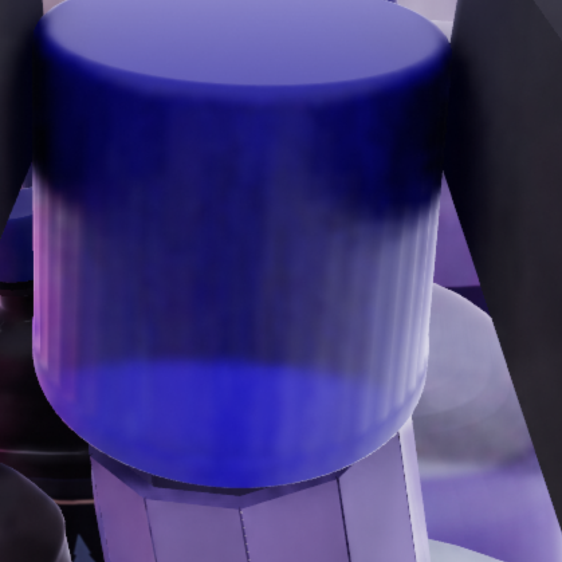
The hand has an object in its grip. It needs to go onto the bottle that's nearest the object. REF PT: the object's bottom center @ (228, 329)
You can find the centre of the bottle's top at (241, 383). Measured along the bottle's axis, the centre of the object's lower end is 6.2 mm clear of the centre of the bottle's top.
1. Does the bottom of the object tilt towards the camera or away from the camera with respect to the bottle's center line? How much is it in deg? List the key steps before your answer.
If it were straight, the object would be seen about 60° from end-on
It's seen about 54° from end-on
Its back end leans 60 - 54 = 6° towards the camera, so its bottom points away from the camera
=> away, 6 degrees
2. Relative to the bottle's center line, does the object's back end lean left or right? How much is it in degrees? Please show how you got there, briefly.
Bottom at (228, 329)
30 mm back along its center line: (239, 49)
If it were straight, that would be at (182, 45)
The difference has a component of 55.1 px right
At about 10.5 px/mm, that's 55.1 / 10.5 = 5.2 mm
Its back end leans asin(5.2 / 30) = 10° that way, so its bottom points left
=> right, 10 degrees
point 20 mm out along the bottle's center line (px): (211, 201)
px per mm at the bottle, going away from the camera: 6.0
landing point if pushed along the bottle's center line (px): (238, 384)
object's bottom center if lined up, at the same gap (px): (232, 328)
